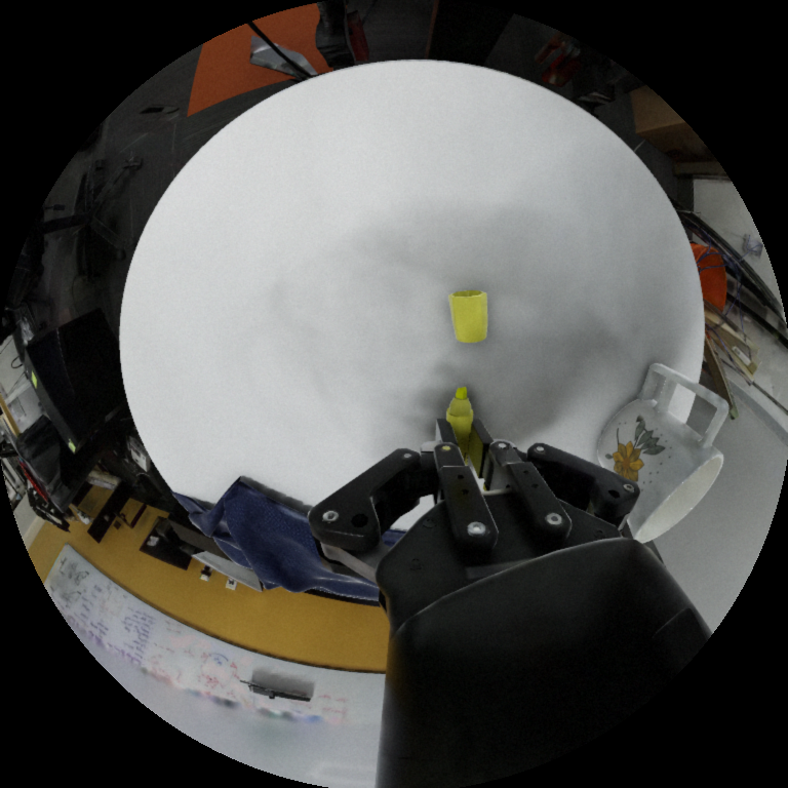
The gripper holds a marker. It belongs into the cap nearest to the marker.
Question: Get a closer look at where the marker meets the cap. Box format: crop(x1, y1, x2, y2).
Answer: crop(390, 300, 540, 450)
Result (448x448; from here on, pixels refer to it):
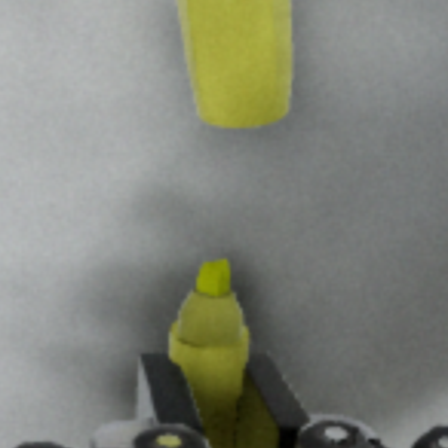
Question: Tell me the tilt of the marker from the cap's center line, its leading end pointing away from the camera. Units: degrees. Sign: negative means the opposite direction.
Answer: 9.8
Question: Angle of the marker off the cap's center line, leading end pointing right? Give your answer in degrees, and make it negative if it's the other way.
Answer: 6.6
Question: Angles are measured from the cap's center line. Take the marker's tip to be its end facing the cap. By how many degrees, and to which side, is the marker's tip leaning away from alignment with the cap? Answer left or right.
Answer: 6.6 degrees, right
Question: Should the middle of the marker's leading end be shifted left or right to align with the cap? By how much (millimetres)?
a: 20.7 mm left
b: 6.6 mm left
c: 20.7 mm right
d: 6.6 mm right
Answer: d
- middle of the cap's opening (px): (243, 111)
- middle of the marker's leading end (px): (217, 257)
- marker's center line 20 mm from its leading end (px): (210, 350)
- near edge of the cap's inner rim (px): (245, 126)
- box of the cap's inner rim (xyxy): [201, 97, 284, 126]
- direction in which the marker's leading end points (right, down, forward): [-0.03, -0.92, -0.38]
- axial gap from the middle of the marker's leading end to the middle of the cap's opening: 29.1 mm
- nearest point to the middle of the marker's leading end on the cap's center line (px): (251, 254)
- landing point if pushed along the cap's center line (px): (205, 115)
